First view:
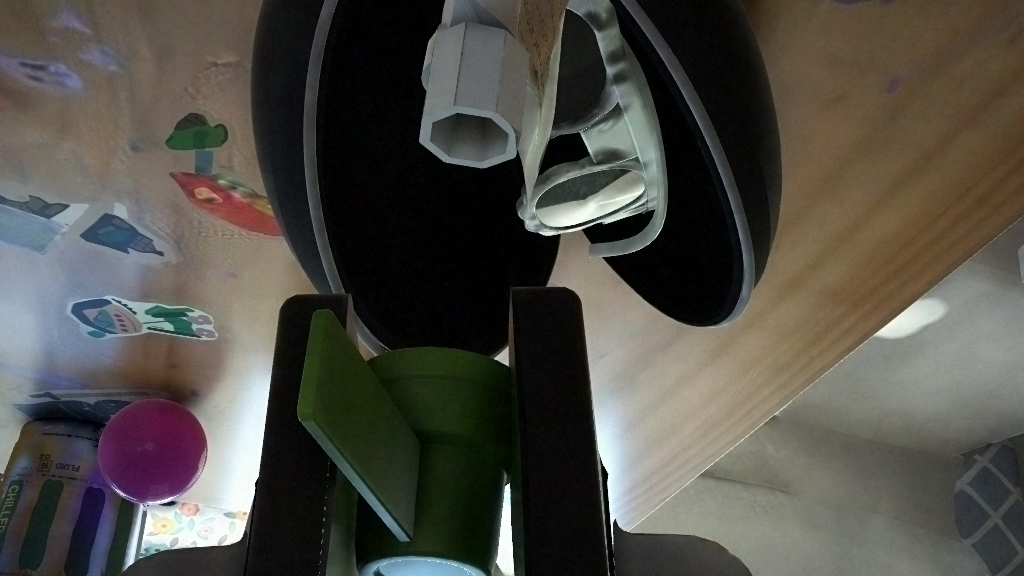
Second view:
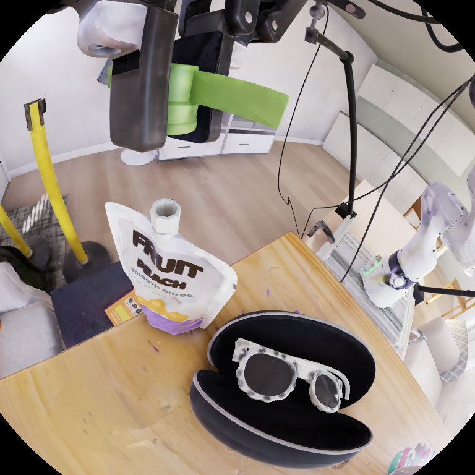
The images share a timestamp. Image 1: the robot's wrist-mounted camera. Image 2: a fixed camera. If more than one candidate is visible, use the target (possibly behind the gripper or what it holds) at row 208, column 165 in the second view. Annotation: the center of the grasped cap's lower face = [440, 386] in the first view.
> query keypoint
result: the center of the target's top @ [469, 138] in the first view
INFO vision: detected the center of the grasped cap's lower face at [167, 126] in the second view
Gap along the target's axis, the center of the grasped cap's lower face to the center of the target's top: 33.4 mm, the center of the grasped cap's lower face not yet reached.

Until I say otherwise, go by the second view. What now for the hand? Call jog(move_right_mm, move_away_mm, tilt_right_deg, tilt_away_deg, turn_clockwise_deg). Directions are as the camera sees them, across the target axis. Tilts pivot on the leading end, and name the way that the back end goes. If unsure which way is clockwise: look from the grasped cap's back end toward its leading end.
jog(1.7, -3.0, 1, -4, 0)
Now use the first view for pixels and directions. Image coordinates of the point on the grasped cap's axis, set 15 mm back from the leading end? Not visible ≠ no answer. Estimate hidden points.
[426, 526]
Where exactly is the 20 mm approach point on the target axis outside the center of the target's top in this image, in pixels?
[450, 286]
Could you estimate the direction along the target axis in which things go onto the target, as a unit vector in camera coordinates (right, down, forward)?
[0.09, -0.88, 0.47]
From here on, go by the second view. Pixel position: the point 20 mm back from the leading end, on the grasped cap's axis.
[176, 63]
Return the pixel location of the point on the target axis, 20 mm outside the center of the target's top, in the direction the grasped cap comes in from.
[168, 166]
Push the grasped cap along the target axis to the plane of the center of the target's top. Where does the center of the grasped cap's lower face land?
[161, 203]
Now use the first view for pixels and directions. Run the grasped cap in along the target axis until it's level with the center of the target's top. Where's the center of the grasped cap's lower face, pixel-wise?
[474, 121]
